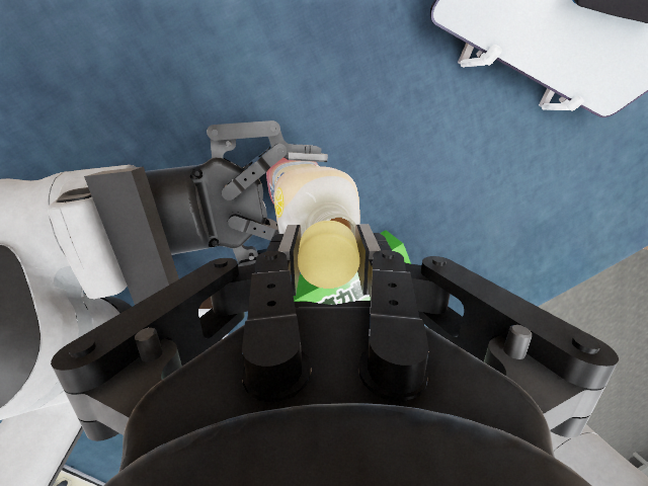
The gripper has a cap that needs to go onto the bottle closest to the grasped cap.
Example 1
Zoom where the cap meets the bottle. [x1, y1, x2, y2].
[240, 190, 380, 330]
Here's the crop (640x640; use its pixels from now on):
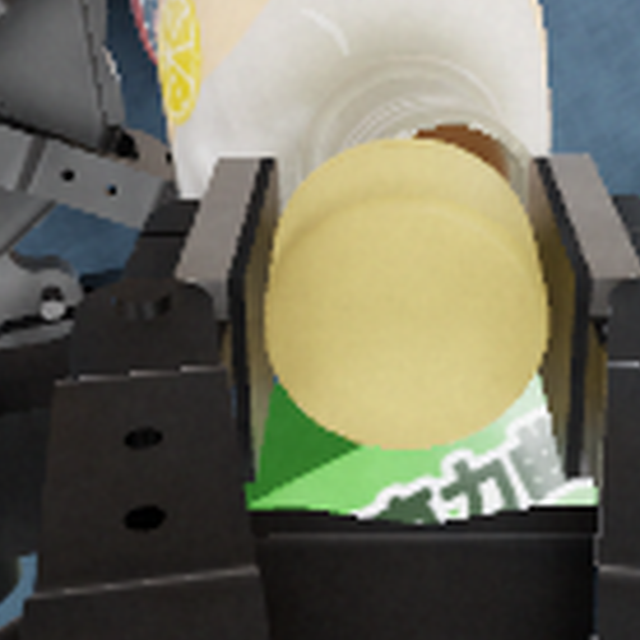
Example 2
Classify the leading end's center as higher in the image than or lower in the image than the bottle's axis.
lower
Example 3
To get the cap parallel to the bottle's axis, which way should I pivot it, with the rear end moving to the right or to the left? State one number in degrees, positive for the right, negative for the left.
13
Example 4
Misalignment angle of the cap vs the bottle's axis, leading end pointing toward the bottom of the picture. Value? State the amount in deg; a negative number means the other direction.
-2
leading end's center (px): (403,259)
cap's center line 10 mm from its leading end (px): (405,296)
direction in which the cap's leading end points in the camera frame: [0.00, -0.40, 0.92]
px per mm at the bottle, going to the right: 7.8
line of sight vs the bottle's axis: 25°
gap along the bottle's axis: 8.5 mm
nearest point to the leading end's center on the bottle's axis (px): (464,238)
